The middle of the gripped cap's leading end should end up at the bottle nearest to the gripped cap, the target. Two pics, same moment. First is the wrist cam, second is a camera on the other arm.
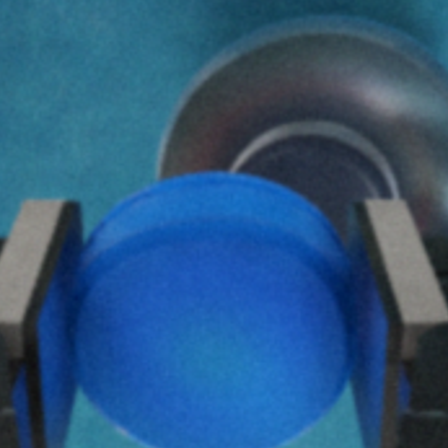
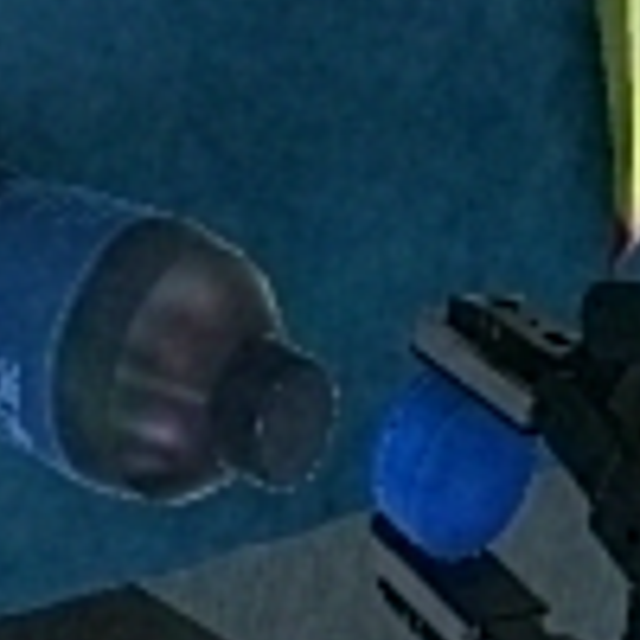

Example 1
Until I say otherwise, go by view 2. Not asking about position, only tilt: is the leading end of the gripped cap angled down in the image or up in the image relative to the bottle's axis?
Up
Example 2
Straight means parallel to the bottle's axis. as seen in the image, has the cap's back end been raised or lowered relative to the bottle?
it's been lowered.
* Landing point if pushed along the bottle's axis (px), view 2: (300, 380)
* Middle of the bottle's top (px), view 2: (299, 426)
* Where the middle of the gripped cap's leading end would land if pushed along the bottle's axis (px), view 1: (243, 232)
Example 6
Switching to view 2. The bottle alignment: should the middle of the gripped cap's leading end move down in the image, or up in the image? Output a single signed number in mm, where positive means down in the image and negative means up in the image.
9
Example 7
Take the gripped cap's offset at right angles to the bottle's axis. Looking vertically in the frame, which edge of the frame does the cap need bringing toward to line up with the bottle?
The bottom edge
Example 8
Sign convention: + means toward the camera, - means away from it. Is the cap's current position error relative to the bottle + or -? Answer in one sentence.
The error is +.
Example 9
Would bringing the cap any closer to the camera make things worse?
Yes
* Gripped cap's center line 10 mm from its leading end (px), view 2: (468, 467)
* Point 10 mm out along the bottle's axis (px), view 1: (303, 236)
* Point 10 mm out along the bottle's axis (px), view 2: (332, 442)
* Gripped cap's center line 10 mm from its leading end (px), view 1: (213, 330)
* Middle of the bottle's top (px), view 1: (306, 224)
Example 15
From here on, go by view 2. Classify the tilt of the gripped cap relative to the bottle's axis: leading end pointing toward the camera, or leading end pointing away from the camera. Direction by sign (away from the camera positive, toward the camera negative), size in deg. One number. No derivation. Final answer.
9
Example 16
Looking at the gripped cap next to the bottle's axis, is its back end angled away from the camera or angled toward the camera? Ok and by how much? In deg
Toward, 9 degrees
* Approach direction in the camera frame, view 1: [0.11, -0.09, 0.99]
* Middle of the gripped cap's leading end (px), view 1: (213, 292)
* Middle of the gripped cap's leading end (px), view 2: (439, 442)
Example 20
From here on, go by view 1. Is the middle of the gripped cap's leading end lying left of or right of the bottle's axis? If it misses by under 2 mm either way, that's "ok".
Left
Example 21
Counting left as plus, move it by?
-10 mm
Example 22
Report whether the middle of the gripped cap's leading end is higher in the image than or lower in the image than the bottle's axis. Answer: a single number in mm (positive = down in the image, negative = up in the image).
1
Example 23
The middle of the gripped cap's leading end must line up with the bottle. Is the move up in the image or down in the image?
Up
